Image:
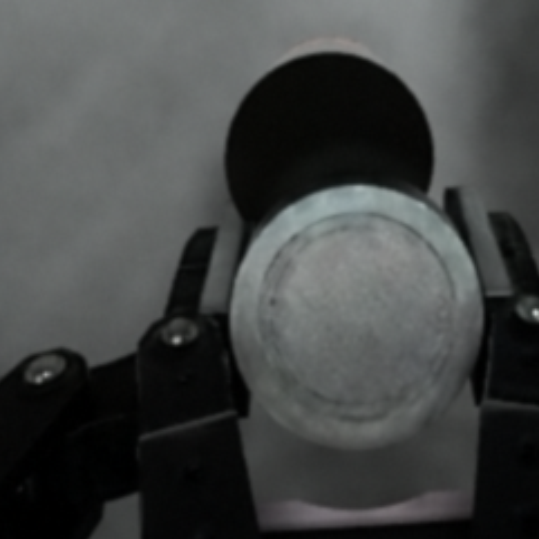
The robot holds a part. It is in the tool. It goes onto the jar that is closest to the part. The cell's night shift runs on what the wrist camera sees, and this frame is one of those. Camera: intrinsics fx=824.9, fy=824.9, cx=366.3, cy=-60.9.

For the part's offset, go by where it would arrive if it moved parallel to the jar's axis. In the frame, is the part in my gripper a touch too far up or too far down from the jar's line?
down

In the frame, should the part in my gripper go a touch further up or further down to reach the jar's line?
up

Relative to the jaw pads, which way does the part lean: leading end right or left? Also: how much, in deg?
0°

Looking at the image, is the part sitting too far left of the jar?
No

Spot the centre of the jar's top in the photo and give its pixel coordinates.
[329, 157]

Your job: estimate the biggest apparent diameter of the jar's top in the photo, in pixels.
216

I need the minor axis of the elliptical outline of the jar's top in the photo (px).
208

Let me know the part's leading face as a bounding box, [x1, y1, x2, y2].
[239, 170, 471, 412]

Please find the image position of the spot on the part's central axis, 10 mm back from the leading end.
[357, 310]

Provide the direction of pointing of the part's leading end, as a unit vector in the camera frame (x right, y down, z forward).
[-0.03, 0.09, 1.00]

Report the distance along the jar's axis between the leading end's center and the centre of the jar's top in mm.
Unclear from nearly end-on: probably 0 to 16 mm. A look from the side would settle it.

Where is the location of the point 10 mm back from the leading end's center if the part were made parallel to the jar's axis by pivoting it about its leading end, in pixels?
[357, 310]

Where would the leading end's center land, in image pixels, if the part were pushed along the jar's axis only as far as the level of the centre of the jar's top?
[353, 265]
